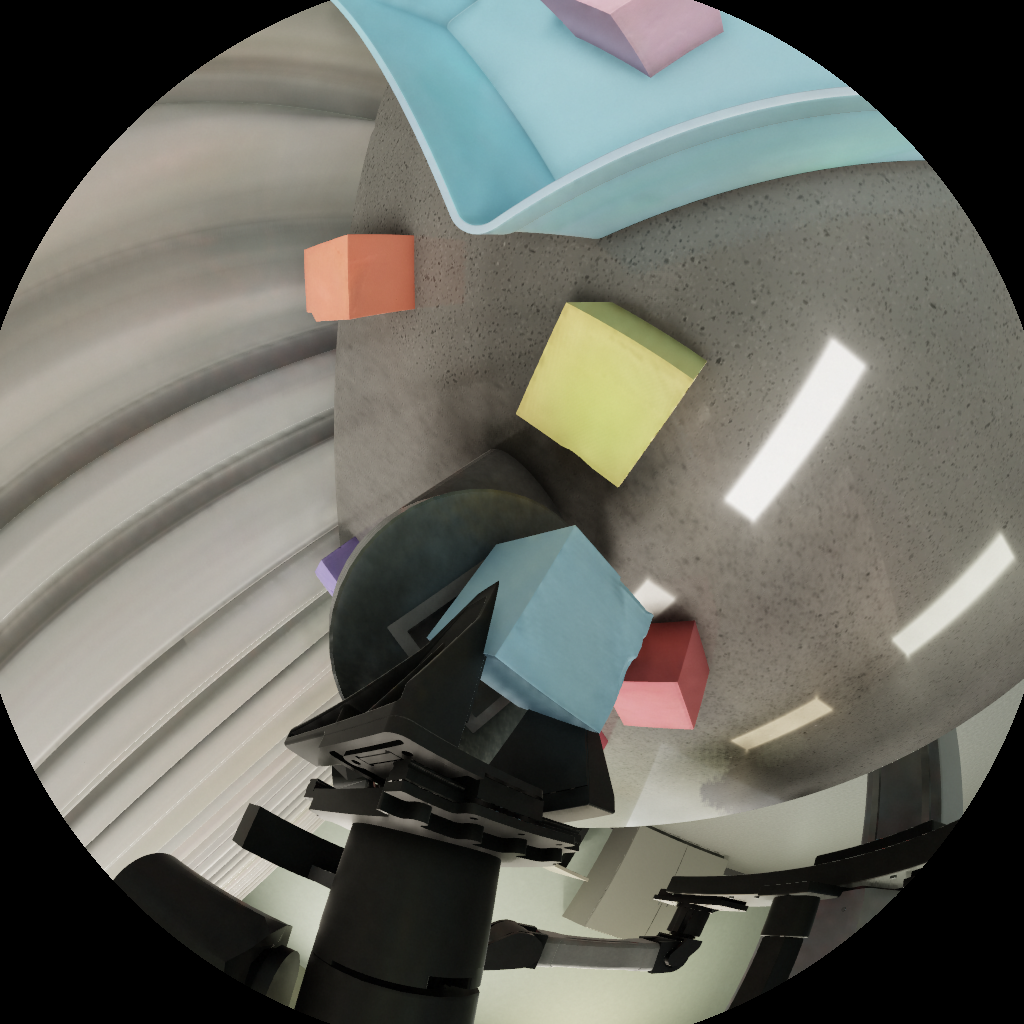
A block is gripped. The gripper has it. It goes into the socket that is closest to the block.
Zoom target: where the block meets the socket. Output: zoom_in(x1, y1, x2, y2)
zoom_in(330, 400, 700, 770)
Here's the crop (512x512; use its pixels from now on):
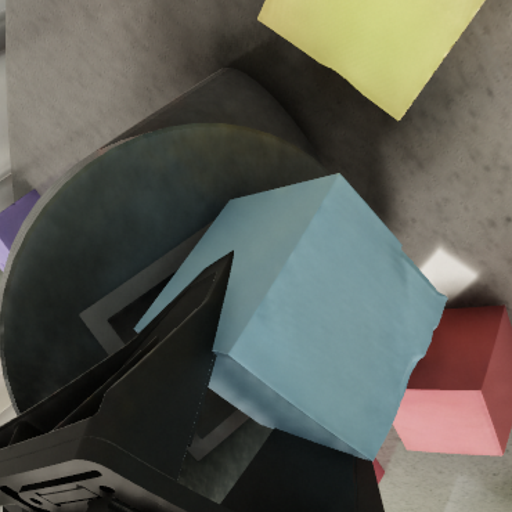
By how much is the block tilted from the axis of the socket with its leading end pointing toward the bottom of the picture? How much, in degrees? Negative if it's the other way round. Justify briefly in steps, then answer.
Leading end at x=243, y=315
50 mm back along its center line: x=337, y=322
If it were straight, that would be at x=321, y=353
The difference has a component of 26.8 px toward the top of the picture
At about 3.21 px/mm, that's 26.8 / 3.21 = 8.3 mm
Its back end leans asin(8.3 / 50) = 10° that way, so its leading end points toward the bottom of the picture
Final answer: 10
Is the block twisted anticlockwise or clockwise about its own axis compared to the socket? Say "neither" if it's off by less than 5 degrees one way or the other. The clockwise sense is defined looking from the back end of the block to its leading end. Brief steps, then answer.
Across its leading end, its midline runs from x=200, y=381 to x=282, y=253
Matched to the socket, that would run from x=186, y=368 to x=293, y=266
So it's rolled about 14° anticlockwise
Final answer: Anticlockwise
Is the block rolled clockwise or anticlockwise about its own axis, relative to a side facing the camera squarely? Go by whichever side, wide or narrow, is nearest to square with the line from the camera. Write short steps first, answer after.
Across its leading end, its midline runs from x=200, y=381 to x=282, y=253
Square to the camera, that would run from x=235, y=393 to x=251, y=236
So it's rolled about 31° clockwise
Final answer: Clockwise
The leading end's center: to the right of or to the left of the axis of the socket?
Right
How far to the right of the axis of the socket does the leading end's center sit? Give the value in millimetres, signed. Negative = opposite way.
6.4
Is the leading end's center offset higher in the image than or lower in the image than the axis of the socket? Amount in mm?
Higher, 10.3 mm
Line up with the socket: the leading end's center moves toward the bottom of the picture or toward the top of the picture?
Down
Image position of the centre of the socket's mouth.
x=218, y=337
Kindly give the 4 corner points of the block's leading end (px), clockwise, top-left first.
x=228, y=198, x=330, y=300, x=258, y=423, x=132, y=329
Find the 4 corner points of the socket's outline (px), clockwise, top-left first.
x=106, y=320, x=238, y=224, x=311, y=346, x=201, y=439
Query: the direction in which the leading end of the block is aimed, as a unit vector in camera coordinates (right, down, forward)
[-0.56, 0.20, 0.80]
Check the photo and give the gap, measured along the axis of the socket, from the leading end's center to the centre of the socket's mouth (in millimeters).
8.5 mm
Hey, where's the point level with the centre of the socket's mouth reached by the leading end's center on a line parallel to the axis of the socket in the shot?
x=233, y=309
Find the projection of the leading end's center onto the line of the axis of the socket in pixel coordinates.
x=228, y=343
